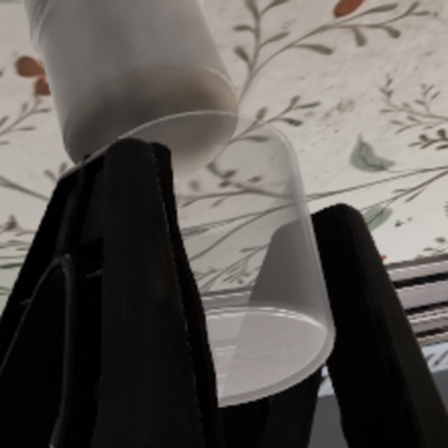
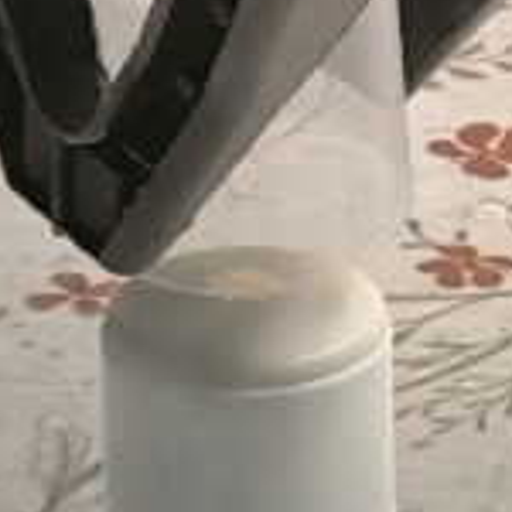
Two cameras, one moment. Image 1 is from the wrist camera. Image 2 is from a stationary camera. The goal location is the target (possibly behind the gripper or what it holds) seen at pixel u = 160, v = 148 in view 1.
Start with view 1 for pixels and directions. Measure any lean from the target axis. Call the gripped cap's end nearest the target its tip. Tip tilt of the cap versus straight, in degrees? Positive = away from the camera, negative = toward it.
+3°

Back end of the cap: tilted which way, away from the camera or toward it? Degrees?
Toward the camera, 3°

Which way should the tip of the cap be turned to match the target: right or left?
Left

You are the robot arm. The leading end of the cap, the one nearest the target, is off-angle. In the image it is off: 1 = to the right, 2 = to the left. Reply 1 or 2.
1

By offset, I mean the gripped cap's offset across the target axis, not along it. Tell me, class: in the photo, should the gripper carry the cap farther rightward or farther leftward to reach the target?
It should carry it farther leftward.

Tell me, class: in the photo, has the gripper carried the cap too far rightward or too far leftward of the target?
It has carried it too far rightward.
